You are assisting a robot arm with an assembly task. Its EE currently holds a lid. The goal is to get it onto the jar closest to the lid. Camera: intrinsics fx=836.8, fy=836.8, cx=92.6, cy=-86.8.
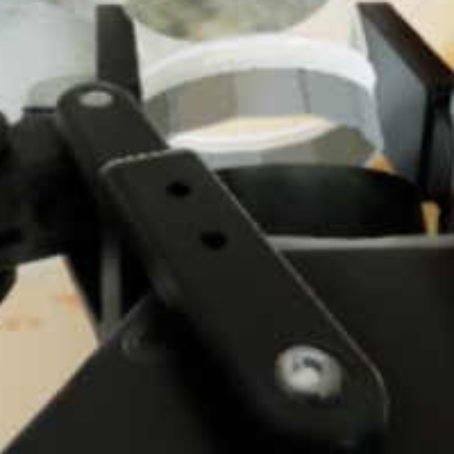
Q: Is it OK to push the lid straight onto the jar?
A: Not yet. Swing the lid's tail end 3.0° towards the camera, pivoting on its leading end. Then guide it straight on.
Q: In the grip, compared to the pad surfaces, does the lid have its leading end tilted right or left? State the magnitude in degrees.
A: 0.1° right
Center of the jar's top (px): [255, 163]
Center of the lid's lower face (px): [266, 205]
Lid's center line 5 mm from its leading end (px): [270, 236]
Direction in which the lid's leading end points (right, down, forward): [-0.01, -0.84, 0.55]
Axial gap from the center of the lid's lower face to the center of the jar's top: 8 mm
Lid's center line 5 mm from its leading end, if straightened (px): [270, 235]
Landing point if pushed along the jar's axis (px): [259, 161]
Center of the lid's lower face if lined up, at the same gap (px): [262, 207]
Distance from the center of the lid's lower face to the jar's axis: 1 mm
